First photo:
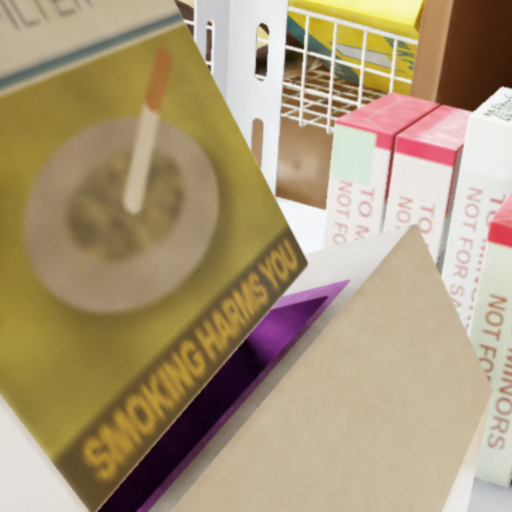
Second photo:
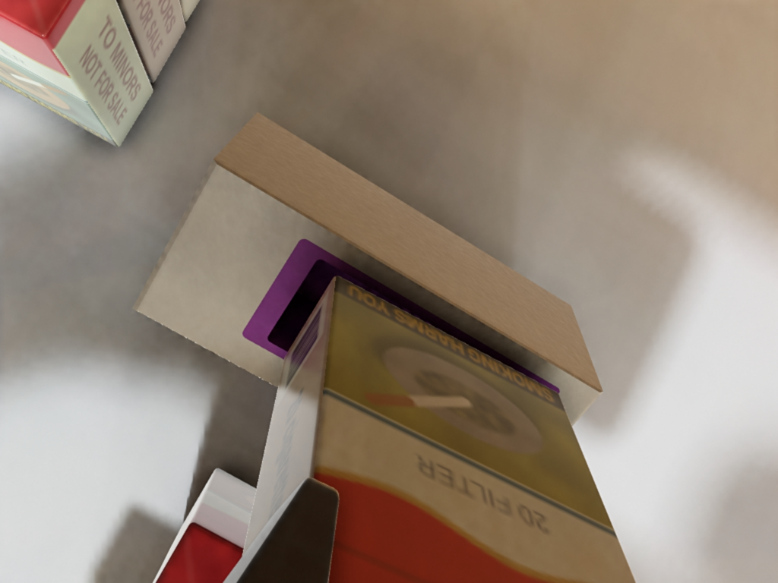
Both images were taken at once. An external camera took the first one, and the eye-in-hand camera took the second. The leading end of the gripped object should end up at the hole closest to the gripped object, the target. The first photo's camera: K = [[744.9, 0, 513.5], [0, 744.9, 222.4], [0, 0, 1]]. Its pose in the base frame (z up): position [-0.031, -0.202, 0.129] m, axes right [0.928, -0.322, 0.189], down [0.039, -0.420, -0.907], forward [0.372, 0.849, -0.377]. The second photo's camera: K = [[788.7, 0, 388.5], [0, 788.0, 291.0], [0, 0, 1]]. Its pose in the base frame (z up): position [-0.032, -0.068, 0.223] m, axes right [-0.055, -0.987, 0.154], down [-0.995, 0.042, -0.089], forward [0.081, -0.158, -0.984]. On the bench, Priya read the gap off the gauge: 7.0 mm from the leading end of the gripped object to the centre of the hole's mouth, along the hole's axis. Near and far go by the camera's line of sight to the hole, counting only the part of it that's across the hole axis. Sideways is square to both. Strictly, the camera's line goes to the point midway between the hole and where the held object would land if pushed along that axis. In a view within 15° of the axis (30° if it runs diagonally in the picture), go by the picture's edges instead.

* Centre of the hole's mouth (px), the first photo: (187, 401)
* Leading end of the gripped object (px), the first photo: (167, 374)
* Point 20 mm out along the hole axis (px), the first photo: (120, 292)
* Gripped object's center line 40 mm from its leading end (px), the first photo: (7, 126)
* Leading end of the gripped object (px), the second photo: (423, 375)
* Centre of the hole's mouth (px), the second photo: (402, 362)
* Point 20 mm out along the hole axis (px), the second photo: (398, 413)
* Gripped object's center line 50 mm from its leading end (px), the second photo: (442, 538)
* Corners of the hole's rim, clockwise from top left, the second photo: (318, 257), (537, 385), (477, 457), (265, 339)
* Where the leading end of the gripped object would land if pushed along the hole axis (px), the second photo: (424, 359)
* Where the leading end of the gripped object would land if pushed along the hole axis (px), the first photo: (190, 412)
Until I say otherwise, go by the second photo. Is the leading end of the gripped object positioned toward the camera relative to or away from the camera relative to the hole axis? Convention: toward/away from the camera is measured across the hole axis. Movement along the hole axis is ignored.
Toward
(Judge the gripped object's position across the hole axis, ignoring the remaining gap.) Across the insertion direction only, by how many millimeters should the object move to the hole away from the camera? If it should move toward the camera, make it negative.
+1 mm
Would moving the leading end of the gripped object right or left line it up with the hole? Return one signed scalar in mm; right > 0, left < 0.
-5
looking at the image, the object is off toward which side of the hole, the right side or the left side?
the right side
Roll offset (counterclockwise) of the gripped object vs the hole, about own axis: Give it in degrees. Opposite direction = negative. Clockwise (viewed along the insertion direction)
1.3
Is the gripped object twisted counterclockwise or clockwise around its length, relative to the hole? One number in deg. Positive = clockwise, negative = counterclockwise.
-1.3
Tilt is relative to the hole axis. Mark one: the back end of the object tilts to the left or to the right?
right
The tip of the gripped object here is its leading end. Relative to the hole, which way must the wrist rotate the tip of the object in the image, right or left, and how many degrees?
Right, 3.7 degrees
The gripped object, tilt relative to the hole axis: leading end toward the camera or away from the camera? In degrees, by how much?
Away, 0.8°
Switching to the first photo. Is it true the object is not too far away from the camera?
Yes
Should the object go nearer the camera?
No
